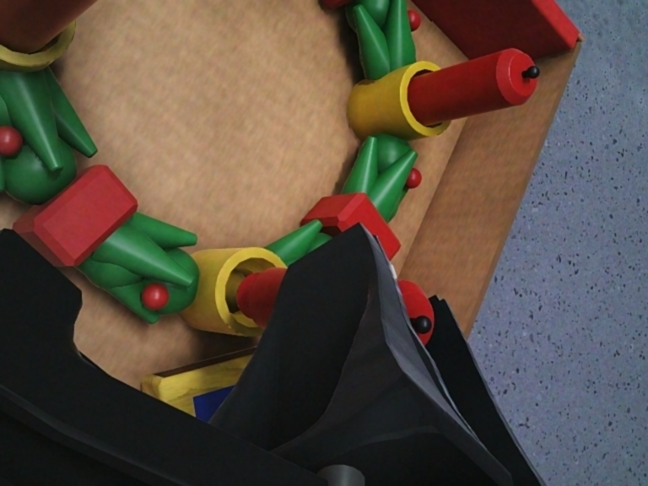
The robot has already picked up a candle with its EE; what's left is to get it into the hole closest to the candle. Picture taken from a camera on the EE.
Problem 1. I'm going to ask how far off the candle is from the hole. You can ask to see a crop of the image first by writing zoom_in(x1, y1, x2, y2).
zoom_in(160, 230, 290, 360)
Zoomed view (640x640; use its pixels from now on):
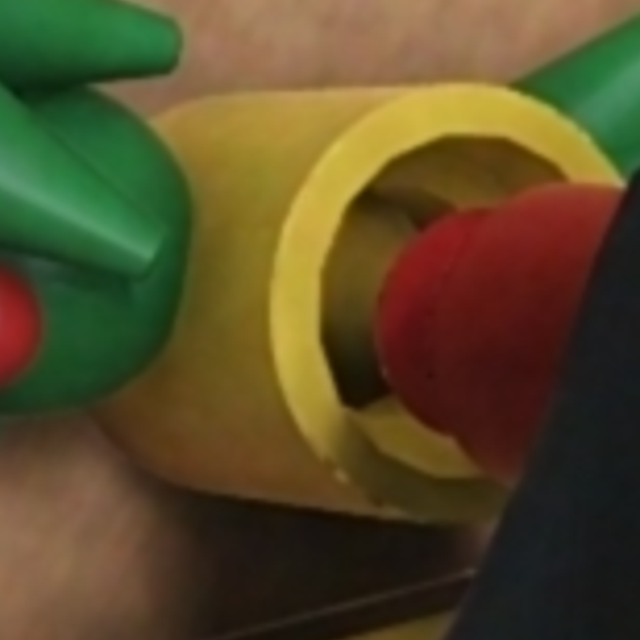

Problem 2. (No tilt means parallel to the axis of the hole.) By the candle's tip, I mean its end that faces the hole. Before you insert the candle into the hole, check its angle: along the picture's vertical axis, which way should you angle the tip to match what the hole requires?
Down

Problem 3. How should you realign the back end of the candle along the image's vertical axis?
Tilt it up

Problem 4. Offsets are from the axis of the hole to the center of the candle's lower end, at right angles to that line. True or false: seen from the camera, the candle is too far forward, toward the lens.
True

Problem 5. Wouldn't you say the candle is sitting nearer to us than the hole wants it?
Yes

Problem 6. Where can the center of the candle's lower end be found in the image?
[465, 321]

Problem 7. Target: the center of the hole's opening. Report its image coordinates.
[470, 305]

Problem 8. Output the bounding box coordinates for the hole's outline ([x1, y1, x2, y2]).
[320, 135, 614, 476]

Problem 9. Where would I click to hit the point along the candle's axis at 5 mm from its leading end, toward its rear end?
[513, 330]

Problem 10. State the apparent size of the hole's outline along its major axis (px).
344

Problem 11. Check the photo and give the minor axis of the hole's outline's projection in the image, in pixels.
294

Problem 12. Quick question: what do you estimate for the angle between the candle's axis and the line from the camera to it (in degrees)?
30

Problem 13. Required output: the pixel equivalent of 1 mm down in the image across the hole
18.5

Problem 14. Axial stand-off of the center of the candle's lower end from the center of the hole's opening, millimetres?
4 mm

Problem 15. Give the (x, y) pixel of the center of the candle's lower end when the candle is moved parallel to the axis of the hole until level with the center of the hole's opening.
[425, 319]
